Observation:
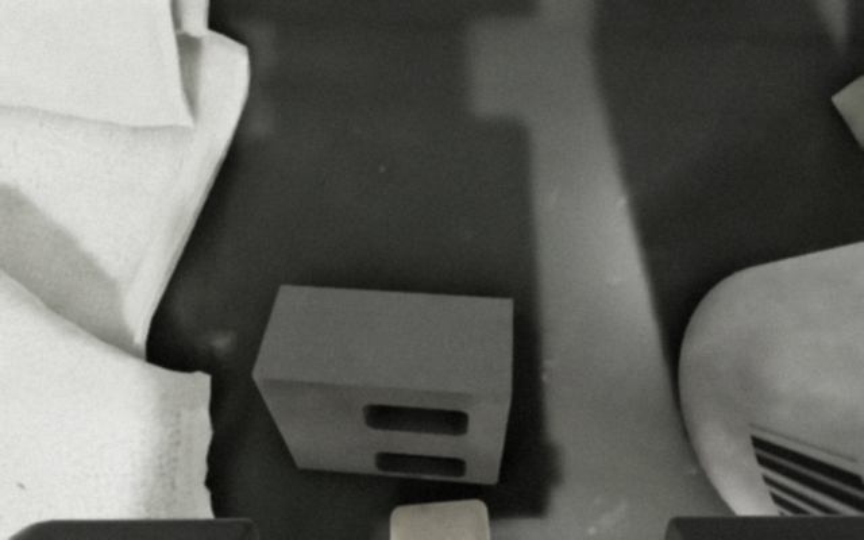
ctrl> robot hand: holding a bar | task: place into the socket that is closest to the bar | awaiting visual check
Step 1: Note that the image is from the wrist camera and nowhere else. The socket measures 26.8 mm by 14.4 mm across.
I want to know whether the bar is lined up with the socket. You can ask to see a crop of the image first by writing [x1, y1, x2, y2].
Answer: [310, 280, 570, 540]
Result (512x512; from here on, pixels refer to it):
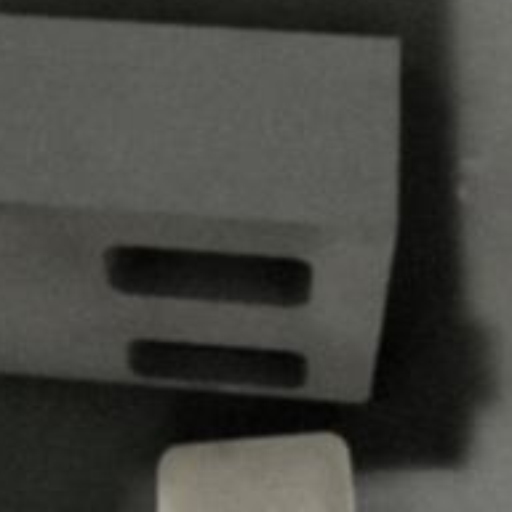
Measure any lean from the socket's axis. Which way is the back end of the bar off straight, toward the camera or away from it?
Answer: Toward the camera, by 9°.
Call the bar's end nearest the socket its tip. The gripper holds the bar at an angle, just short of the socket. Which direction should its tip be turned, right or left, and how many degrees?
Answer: Right, 8 degrees
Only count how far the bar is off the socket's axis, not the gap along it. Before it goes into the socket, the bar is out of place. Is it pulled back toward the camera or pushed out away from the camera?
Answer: Pulled back
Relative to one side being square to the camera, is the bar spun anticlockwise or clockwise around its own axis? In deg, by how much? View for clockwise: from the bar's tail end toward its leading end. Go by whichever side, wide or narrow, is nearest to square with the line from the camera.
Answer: anticlockwise, 5°
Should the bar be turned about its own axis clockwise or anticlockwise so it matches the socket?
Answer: clockwise
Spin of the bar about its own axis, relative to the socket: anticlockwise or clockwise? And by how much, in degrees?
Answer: anticlockwise, 5°
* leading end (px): (254, 453)
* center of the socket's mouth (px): (216, 364)
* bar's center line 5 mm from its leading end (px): (256, 488)
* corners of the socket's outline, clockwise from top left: (122, 337), (308, 352), (306, 390), (131, 375)
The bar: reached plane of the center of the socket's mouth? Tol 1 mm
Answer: no
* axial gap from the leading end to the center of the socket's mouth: 13.1 mm
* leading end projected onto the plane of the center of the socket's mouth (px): (262, 360)
